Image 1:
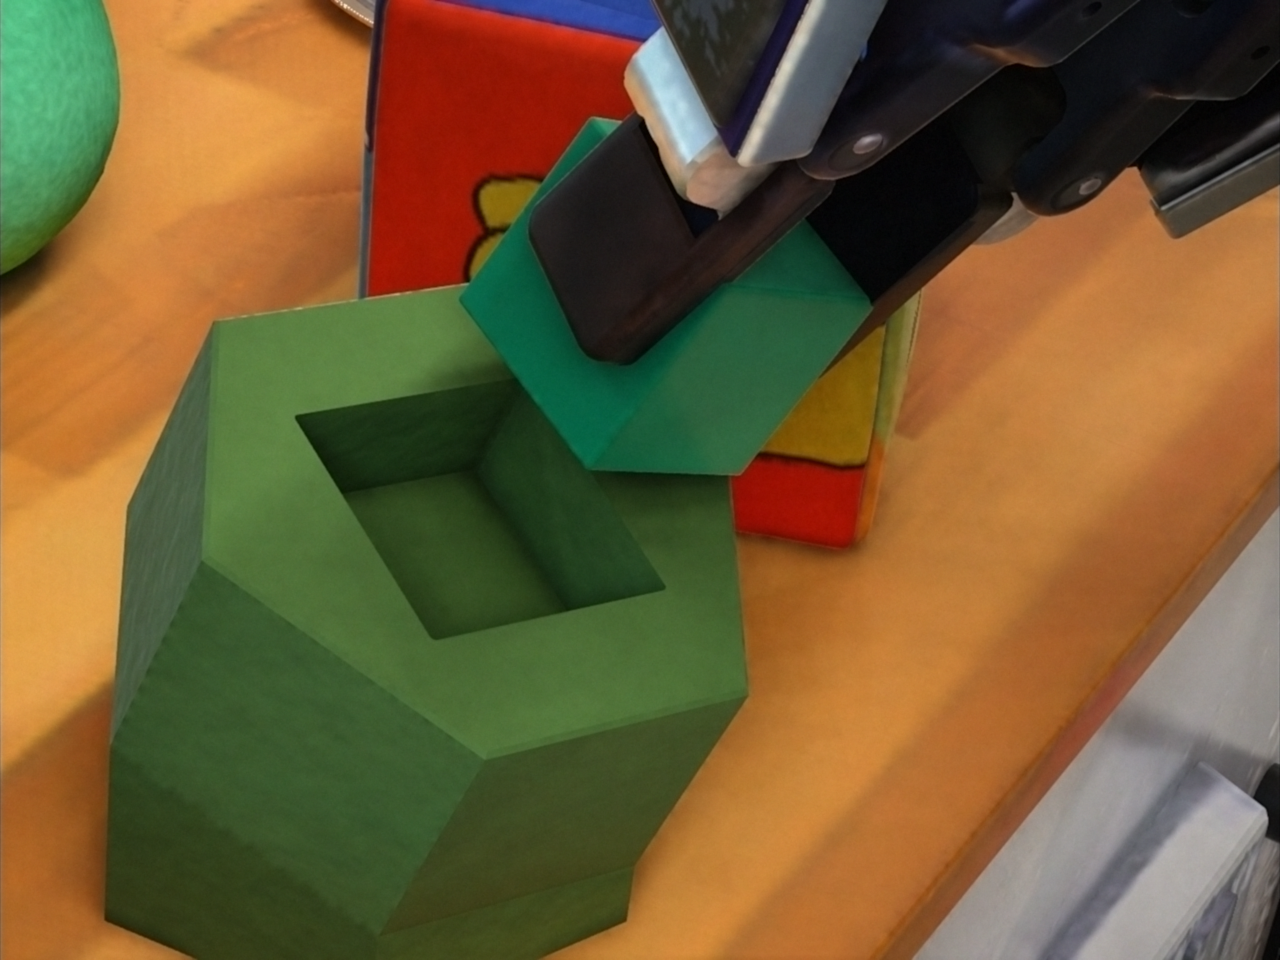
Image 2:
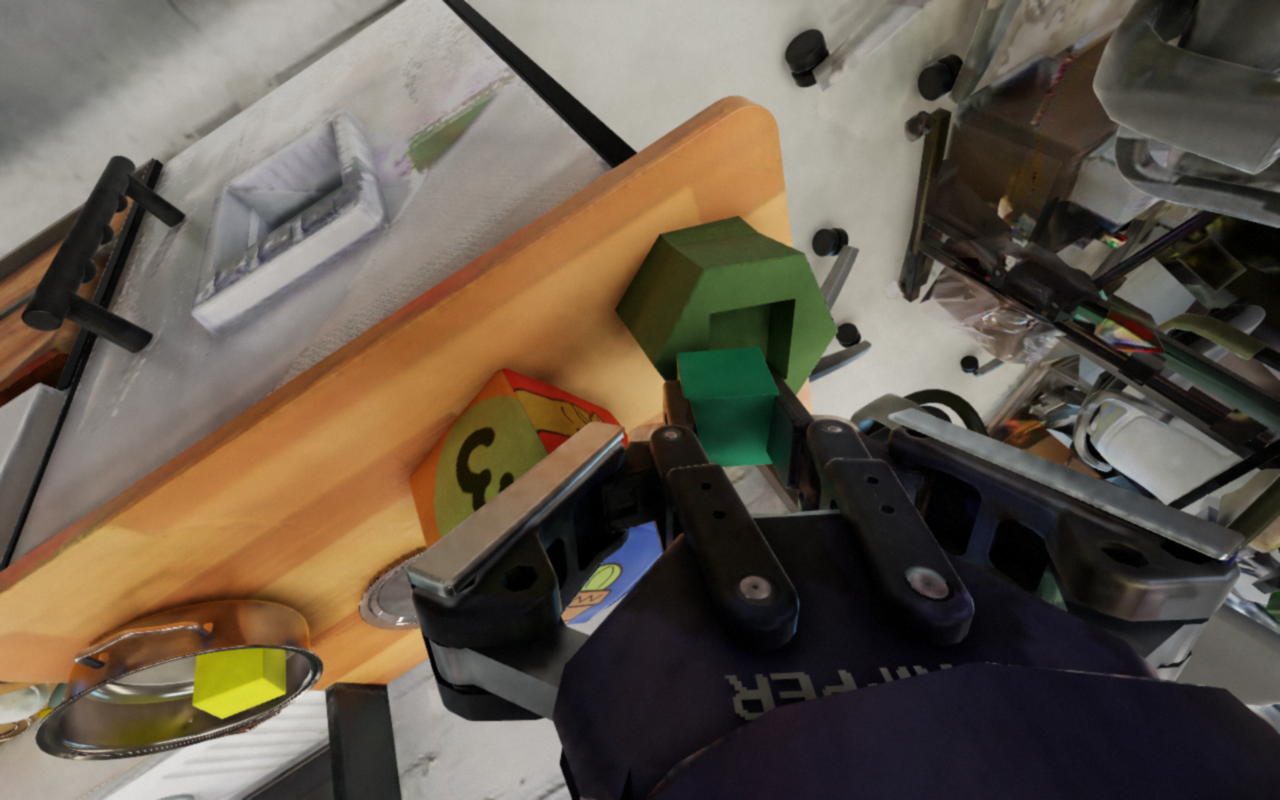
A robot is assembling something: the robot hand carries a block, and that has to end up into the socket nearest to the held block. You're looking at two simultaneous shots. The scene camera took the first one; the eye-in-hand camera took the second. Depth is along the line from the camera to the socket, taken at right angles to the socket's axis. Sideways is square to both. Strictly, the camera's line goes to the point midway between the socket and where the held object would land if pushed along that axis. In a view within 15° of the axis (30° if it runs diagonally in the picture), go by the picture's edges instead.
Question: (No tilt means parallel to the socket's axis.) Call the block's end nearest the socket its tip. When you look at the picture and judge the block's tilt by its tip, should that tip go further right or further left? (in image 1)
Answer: The tip should go further right.
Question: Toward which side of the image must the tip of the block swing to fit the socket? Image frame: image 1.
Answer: Right
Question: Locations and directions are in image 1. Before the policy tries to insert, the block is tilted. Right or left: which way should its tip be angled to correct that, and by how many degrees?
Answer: Right, 7 degrees
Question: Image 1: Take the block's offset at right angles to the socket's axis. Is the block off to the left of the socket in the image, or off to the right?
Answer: It's off to the right.
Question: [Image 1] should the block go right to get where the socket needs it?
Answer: no
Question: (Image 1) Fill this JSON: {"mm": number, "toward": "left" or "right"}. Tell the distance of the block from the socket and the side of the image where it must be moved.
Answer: {"mm": 5.5, "toward": "left"}
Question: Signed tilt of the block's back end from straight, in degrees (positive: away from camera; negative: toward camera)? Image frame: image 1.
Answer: +14°
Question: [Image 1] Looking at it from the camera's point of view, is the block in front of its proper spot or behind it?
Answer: behind
